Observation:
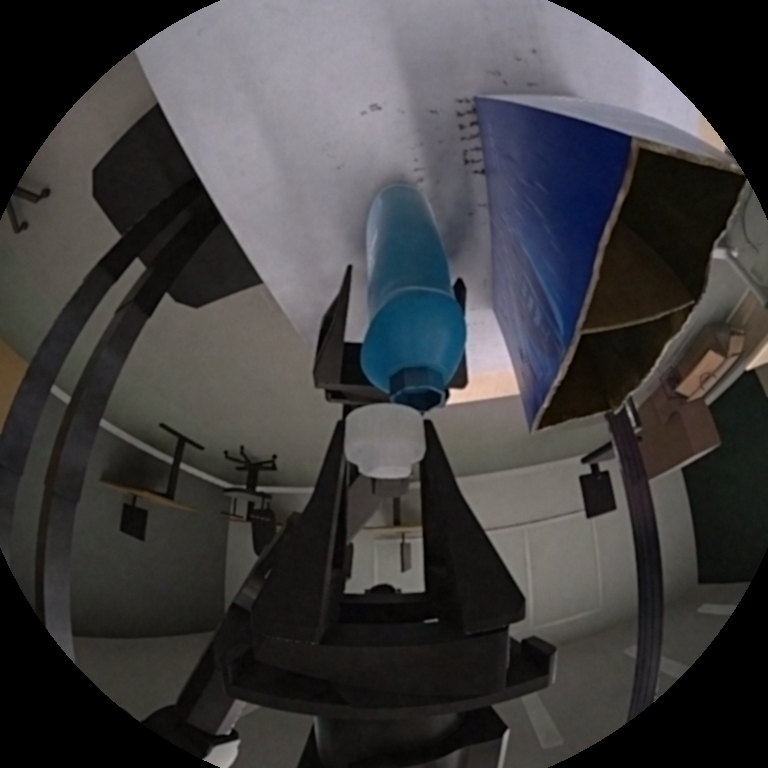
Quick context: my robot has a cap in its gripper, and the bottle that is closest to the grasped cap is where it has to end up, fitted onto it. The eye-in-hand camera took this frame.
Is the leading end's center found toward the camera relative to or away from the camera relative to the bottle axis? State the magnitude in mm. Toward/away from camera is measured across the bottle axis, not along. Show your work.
Leading end at [384, 423], bottle at [417, 400]
Gap along the axis ≈ 13.9 mm
Pushed straight on, it lands at [383, 393]
Its miss has a component of 8.9 px toward the camera
Scale that way ≈ 1.11 px/mm
Offset = 8.9 / 1.11 = 8.0 mm
So: Toward, 8.0 mm

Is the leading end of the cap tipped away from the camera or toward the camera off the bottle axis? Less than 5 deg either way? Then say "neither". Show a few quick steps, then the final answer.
Leading end at [384, 423]
20 mm back along its center line: [385, 469]
If it were straight, that would be at [385, 470]
The difference has a component of 0.4 px toward the camera
At about 0.71 px/mm, that's 0.4 / 0.71 = 0.6 mm
Its rear end leans asin(0.6 / 20) = 2° that way, so its leading end points away from the camera
So: neither

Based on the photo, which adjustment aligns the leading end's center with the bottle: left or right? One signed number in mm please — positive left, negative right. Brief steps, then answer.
Leading end at [384, 423], bottle at [417, 400]
Gap along the axis ≈ 13.9 mm
Pushed straight on, it lands at [383, 393]
Its miss has a component of 33.3 px left
Scale that way ≈ 2.25 px/mm
Offset = 33.3 / 2.25 = 14.8 mm
So: -14.8

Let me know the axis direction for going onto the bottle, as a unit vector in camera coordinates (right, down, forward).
[-0.02, -0.84, 0.54]

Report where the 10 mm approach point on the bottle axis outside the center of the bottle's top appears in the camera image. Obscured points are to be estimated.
[419, 420]

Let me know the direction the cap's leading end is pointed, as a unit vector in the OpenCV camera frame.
[-0.01, -0.83, 0.56]
